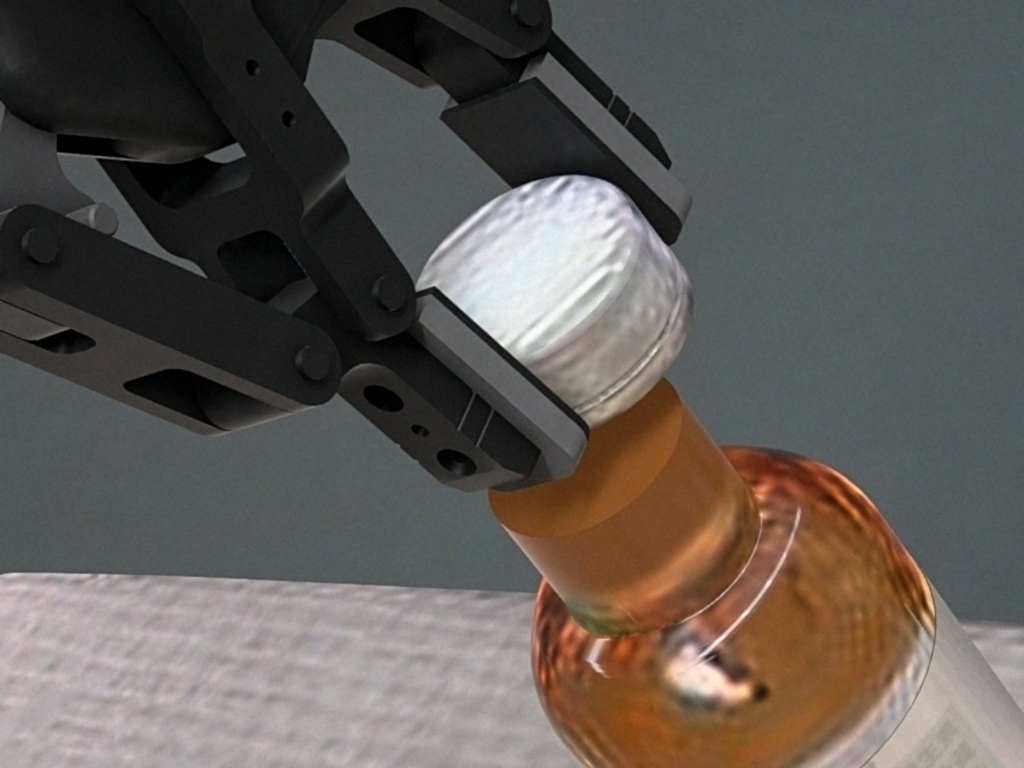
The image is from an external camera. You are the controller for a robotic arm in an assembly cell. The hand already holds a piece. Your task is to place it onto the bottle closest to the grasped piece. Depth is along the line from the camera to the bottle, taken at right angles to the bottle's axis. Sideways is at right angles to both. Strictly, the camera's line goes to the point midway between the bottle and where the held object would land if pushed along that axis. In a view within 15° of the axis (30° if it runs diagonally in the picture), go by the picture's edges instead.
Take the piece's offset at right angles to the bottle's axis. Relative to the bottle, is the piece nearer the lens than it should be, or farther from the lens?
Farther

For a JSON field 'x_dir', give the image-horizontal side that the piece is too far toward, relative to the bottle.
right

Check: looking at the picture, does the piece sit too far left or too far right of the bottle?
Too far right

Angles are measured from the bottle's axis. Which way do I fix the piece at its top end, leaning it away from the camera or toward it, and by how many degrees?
Away from the camera, 2°

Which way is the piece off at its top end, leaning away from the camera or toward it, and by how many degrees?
Toward the camera, 2°
